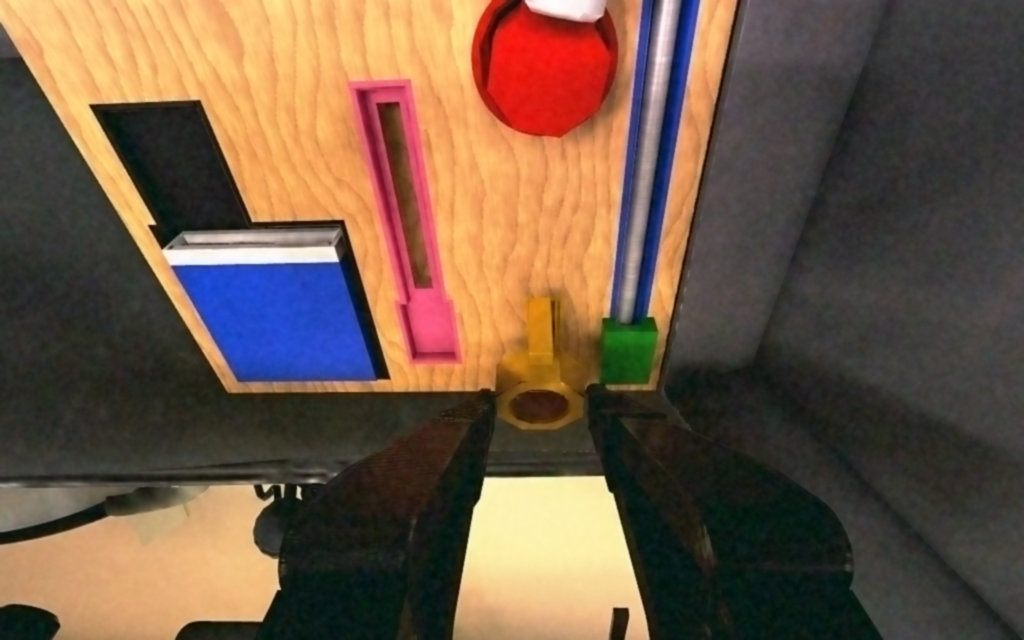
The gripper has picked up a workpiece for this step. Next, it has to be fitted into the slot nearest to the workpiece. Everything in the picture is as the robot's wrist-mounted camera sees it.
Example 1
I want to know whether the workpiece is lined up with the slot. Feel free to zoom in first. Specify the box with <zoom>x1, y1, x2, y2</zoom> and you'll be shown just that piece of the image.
<zoom>390, 190, 700, 500</zoom>
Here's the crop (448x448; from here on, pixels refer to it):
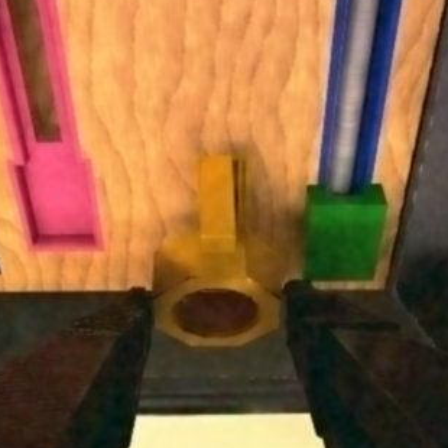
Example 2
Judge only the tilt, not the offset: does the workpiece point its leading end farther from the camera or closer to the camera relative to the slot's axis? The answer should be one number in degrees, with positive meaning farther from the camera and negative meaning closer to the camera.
-8
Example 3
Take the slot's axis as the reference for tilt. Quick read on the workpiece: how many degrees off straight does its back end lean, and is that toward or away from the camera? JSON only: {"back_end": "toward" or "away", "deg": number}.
{"back_end": "away", "deg": 8}
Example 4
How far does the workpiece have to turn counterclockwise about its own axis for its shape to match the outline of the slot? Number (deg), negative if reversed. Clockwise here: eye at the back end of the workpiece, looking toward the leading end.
+2
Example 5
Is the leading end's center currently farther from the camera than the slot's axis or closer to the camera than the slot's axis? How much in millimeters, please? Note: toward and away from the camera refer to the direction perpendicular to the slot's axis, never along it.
14.1 mm closer
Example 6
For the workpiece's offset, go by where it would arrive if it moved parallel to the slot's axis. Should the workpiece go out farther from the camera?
Yes
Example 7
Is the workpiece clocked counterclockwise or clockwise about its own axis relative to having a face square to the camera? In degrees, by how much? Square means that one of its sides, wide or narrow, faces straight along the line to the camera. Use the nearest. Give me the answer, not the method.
2° clockwise
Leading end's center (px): (213, 209)
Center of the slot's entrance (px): (224, 221)
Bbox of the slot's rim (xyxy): [204, 161, 244, 274]
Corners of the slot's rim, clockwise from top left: (204, 162), (244, 161), (241, 274), (206, 274)
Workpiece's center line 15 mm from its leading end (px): (215, 262)
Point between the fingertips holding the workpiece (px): (215, 299)
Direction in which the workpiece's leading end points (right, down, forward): [0.02, -0.74, 0.67]
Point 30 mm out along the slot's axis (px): (226, 313)
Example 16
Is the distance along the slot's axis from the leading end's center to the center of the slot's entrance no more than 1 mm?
No
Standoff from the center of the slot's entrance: 11.1 mm
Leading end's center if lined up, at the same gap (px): (225, 253)
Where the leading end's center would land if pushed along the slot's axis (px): (213, 179)
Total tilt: 8°
